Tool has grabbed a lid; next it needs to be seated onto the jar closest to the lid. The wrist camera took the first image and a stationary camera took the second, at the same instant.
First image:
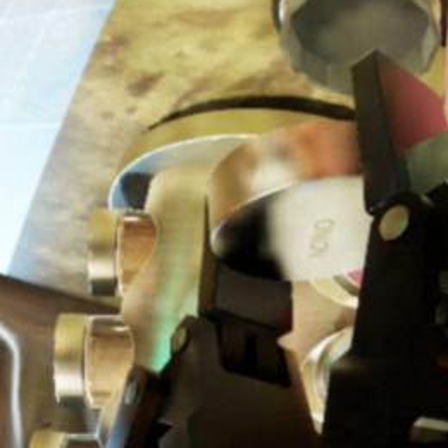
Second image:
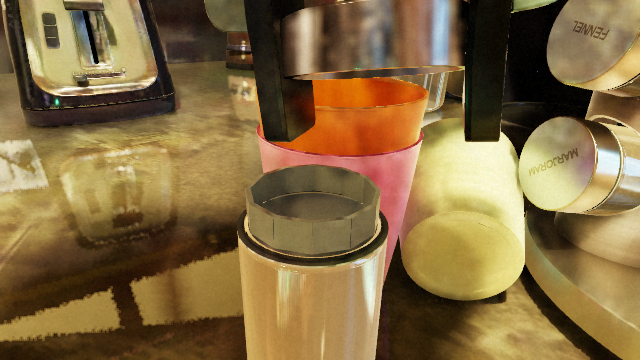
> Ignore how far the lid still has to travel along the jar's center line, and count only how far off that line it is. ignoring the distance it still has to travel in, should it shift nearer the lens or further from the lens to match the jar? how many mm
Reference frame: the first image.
nearer the lens, 11.5 mm
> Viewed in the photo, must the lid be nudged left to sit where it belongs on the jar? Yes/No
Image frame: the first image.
No
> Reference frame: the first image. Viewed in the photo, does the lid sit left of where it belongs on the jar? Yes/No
Yes
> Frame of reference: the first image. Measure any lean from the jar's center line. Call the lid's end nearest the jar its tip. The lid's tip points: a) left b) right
a
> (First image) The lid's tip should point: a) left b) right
b
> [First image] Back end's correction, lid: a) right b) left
b
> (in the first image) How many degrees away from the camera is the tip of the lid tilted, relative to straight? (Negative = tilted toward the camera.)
-2°
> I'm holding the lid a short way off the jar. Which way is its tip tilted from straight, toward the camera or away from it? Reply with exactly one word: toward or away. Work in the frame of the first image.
toward
